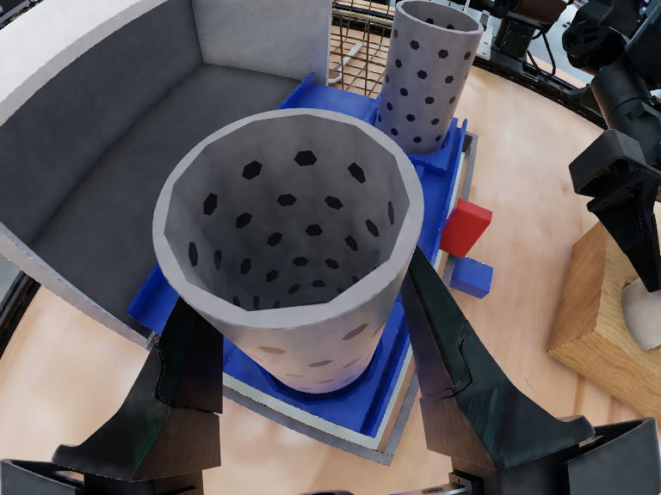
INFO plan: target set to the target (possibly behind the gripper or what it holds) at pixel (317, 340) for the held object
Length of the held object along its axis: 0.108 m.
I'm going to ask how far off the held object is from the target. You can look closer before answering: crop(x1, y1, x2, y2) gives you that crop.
crop(130, 115, 510, 495)
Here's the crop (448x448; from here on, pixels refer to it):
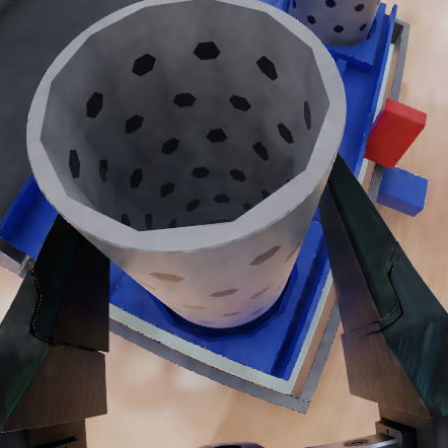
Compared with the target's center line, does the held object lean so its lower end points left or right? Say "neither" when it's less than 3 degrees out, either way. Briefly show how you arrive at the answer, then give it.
Lower end at x=220, y=259
50 mm back along its center line: x=208, y=215
If it were straight, that would be at x=221, y=216
The difference has a component of 12.8 px left
At about 3.33 px/mm, that's 12.8 / 3.33 = 3.8 mm
Its tail end leans asin(3.8 / 50) = 4° that way, so its lower end points right
=> right
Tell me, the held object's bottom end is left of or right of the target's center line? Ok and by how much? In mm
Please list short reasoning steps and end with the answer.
Lower end at x=220, y=259, target at x=221, y=265
Gap along the axis ≈ 7.0 mm
Pushed straight in, it lands at x=220, y=263
Its miss has a component of 0.9 px left
Scale that way ≈ 2.31 px/mm
Offset = 0.9 / 2.31 = 0.4 mm
=> 0.4 mm left
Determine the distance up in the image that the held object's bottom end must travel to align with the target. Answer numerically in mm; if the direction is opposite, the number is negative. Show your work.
Lower end at x=220, y=259, target at x=221, y=265
Gap along the axis ≈ 7.0 mm
Pushed straight in, it lands at x=220, y=263
Its miss has a component of 1.9 px up in the image
Scale that way ≈ 2.21 px/mm
Offset = 1.9 / 2.21 = 0.9 mm
=> -0.9
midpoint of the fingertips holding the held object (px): x=201, y=158
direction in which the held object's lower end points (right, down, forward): [0.03, 0.51, 0.86]
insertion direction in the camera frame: [-0.04, 0.50, 0.87]
